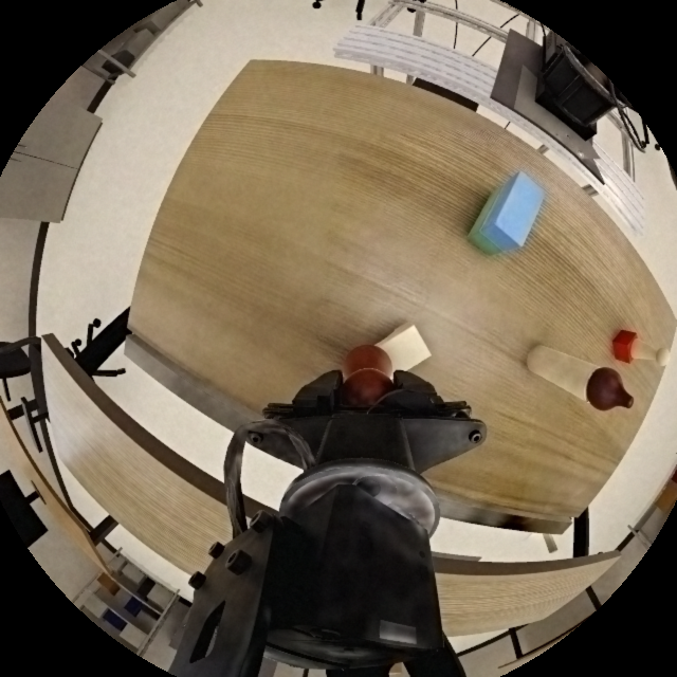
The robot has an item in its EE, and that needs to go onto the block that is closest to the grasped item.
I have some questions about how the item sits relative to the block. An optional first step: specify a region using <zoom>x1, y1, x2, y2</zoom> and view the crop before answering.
<zoom>230, 260, 430, 460</zoom>
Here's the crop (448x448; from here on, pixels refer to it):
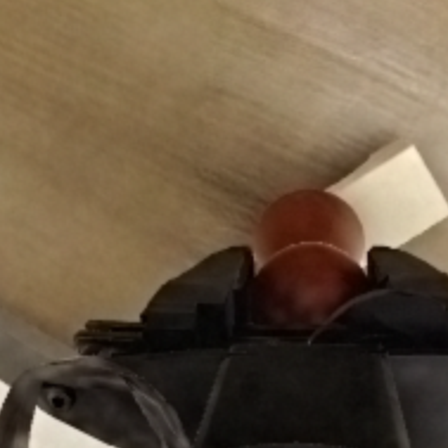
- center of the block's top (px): [360, 224]
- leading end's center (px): [309, 242]
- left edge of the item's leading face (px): [255, 251]
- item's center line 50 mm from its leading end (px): [310, 293]
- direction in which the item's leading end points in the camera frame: [0.10, -0.16, 0.98]
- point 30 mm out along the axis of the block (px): [368, 249]
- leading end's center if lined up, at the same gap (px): [360, 227]
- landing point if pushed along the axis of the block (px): [309, 240]
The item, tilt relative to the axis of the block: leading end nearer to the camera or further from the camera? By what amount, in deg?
0°
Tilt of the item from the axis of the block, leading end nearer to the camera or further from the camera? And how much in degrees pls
0°
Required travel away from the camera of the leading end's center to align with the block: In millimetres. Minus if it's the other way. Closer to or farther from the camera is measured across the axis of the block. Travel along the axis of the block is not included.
-3
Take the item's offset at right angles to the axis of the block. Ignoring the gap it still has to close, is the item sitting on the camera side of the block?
No
